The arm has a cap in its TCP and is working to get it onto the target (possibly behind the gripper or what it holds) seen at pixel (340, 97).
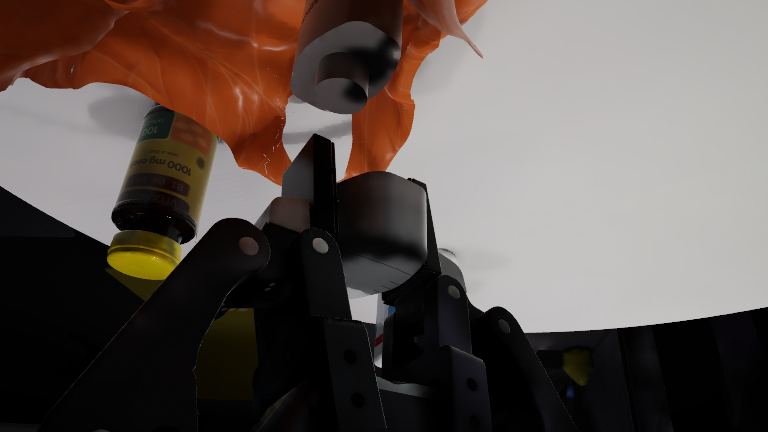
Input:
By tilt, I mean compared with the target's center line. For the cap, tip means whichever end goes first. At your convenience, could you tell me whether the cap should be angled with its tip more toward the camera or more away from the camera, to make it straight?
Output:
Toward
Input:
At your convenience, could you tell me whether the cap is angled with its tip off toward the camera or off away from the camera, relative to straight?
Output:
Away
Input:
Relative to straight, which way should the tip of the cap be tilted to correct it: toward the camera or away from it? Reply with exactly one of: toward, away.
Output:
toward
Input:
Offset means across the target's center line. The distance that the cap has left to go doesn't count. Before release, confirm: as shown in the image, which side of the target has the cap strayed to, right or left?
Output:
Right
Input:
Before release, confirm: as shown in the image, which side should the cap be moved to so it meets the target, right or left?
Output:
Left
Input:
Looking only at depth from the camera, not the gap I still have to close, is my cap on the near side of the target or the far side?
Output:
It's on the far side.
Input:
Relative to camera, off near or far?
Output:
Far
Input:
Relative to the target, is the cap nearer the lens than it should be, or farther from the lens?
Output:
Farther
